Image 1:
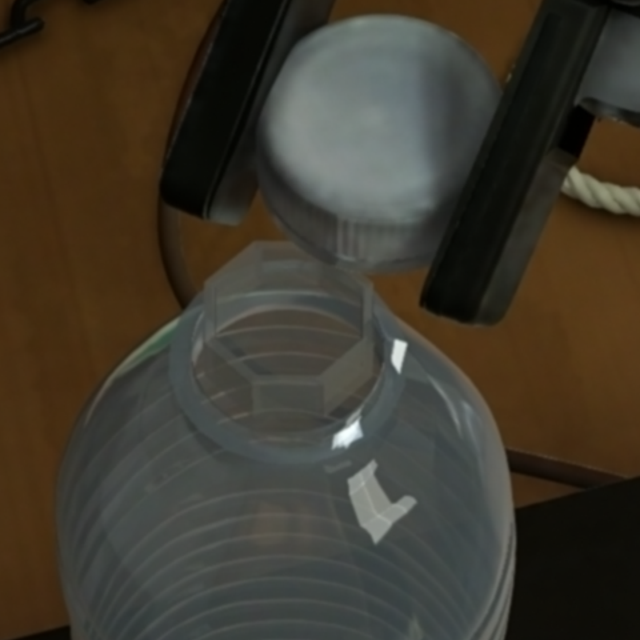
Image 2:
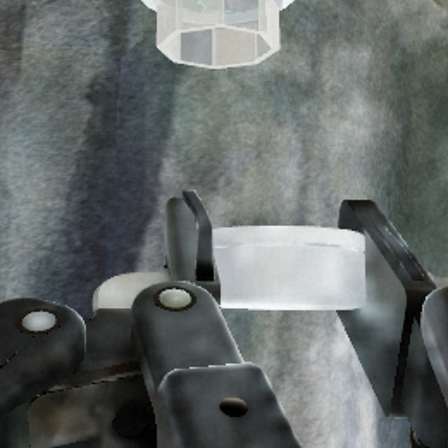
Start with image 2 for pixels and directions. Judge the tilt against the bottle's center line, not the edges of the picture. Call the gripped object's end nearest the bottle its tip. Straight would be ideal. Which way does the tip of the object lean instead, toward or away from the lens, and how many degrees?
Toward the lens, 3°

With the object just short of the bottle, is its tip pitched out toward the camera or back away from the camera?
Out toward the camera

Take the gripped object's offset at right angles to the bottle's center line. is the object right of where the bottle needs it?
yes

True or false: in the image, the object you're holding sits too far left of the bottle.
False

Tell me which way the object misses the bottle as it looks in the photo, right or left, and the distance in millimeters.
Right, 10.7 millimeters
